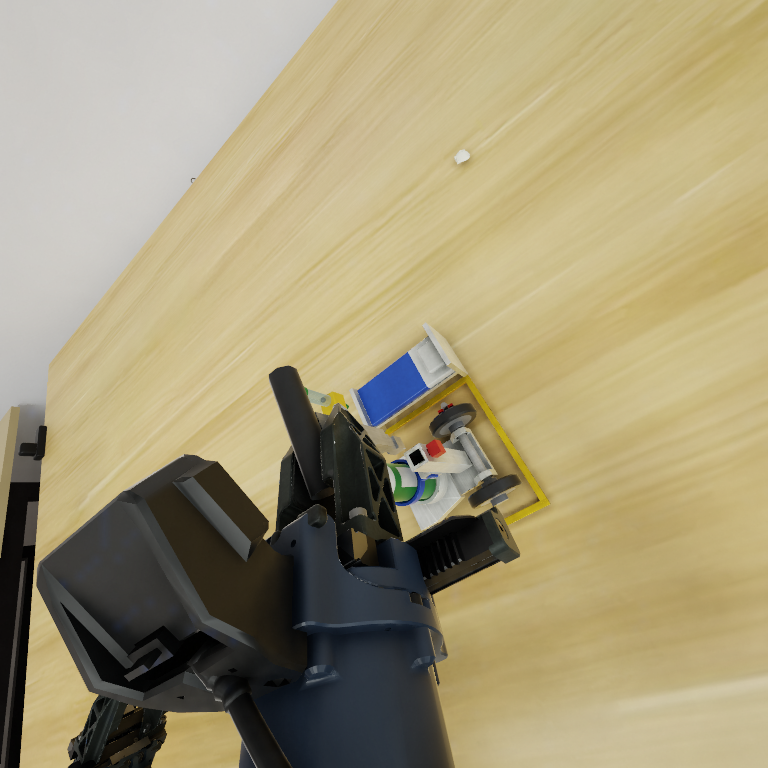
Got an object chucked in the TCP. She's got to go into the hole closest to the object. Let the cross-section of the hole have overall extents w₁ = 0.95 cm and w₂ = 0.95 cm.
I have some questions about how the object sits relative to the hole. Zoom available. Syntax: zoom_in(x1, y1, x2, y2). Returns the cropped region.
zoom_in(370, 400, 470, 500)
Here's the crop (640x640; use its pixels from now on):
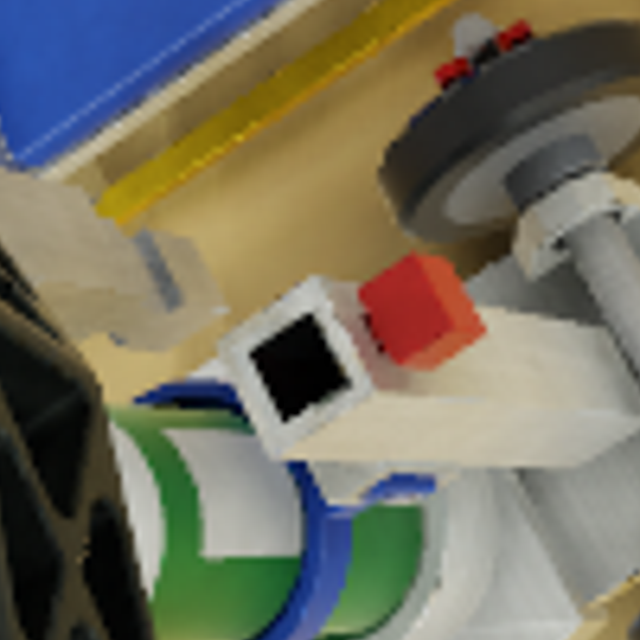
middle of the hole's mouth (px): (291, 366)
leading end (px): (192, 298)
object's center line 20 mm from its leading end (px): (109, 283)
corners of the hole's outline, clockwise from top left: (236, 350), (306, 303), (348, 384), (276, 430)
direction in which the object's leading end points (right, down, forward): [0.45, 0.23, 0.86]
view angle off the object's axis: 25°
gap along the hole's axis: 17.3 mm
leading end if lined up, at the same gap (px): (216, 359)
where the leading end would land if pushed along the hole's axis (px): (267, 309)
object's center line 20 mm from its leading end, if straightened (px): (93, 284)

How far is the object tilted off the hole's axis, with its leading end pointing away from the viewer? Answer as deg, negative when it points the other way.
5

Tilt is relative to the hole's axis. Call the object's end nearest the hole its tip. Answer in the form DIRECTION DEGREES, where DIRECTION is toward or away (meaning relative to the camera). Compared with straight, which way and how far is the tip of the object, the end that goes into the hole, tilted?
away 5

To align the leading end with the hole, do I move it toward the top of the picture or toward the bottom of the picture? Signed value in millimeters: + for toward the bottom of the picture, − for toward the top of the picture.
5.9

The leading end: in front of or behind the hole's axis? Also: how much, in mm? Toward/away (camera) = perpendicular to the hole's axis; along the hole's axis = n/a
3.8 mm behind

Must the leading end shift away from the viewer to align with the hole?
no
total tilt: 5°
